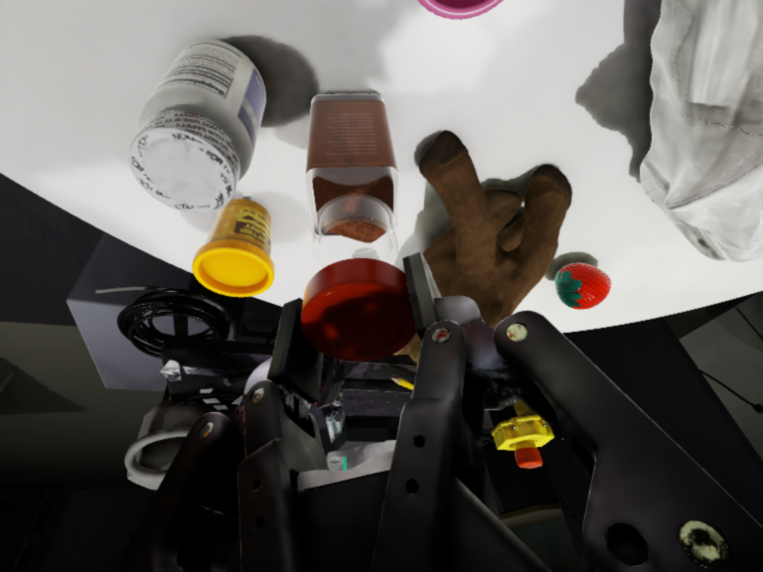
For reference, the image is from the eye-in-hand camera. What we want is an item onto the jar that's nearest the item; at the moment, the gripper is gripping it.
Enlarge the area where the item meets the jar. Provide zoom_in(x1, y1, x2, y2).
zoom_in(260, 180, 450, 370)
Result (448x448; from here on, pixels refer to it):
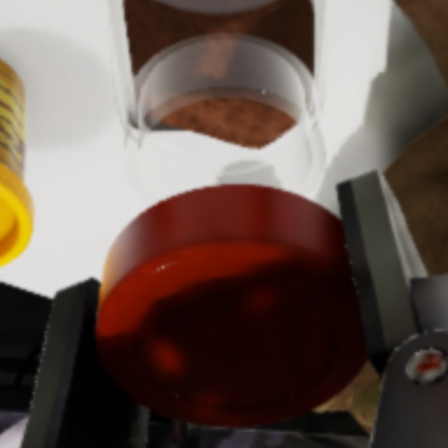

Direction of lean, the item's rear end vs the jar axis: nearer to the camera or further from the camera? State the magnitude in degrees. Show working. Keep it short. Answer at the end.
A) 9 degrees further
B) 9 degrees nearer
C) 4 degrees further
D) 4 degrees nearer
If it were straight, the item would be seen about 54° from end-on
It's seen about 45° from end-on
Its rear end leans 54 - 45 = 9° nearer to the camera, so its leading end points further from the camera
So: B
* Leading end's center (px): (236, 286)
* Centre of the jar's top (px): (226, 164)
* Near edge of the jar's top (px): (221, 86)
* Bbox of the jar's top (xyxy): [124, 86, 326, 228]
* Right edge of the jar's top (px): (327, 158)
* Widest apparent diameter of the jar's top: 203 px
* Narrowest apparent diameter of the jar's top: 141 px
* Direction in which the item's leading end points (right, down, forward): [-0.06, -0.67, 0.74]
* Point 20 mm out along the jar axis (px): (231, 247)
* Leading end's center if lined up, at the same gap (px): (233, 286)
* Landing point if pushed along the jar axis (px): (228, 163)
